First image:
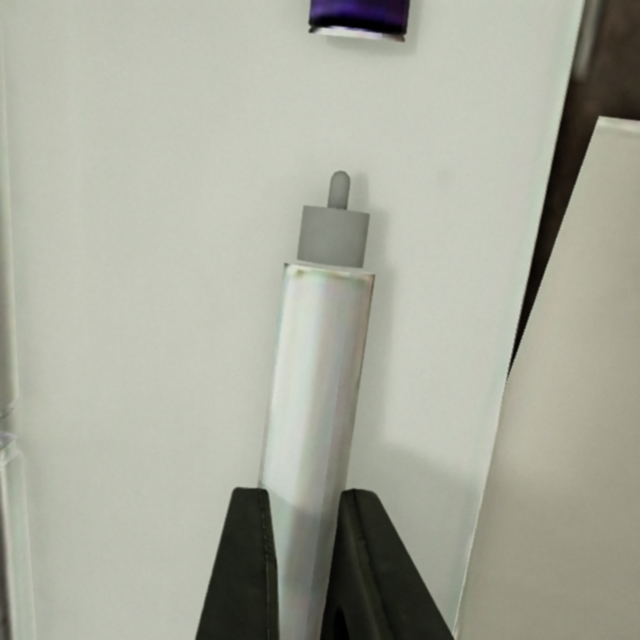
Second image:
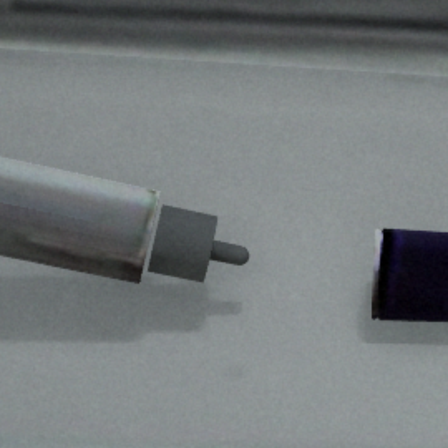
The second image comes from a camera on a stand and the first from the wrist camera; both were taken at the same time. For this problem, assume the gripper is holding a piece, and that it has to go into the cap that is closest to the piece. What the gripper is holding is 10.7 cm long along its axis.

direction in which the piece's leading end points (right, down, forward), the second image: [0.94, 0.21, 0.26]
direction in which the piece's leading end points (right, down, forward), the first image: [0.13, -0.99, -0.11]

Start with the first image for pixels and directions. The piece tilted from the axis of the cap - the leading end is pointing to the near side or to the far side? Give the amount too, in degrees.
far side, 15 degrees

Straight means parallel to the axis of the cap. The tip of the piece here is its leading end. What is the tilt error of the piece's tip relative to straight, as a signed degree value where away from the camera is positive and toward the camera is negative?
+15°
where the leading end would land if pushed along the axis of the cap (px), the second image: (374, 263)

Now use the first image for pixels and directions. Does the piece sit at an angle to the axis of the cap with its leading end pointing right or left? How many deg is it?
right, 1 degree

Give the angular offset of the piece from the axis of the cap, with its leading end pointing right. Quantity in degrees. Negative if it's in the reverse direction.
1
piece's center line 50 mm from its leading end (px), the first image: (296, 519)
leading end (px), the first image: (341, 170)
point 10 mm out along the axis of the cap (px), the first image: (348, 115)
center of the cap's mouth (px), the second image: (374, 273)
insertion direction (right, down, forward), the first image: [0.09, -0.93, -0.36]
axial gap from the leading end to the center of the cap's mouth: 17 mm
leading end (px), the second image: (249, 257)
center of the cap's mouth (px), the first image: (356, 37)

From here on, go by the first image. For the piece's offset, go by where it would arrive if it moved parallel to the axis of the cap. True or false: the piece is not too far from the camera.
True

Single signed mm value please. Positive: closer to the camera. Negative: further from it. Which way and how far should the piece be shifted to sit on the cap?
-2
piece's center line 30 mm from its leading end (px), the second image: (21, 210)
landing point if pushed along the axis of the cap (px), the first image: (355, 37)

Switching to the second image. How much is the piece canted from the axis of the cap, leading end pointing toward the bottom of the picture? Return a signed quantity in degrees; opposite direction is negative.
9

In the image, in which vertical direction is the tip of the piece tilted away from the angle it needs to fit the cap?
Down
